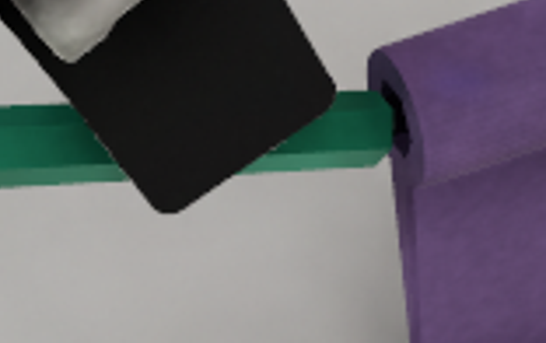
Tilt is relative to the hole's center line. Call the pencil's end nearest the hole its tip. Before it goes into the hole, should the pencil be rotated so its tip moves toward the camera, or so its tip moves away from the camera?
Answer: It should be rotated so its tip moves toward the camera.

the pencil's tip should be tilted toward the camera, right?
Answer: yes

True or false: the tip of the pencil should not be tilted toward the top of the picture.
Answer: False
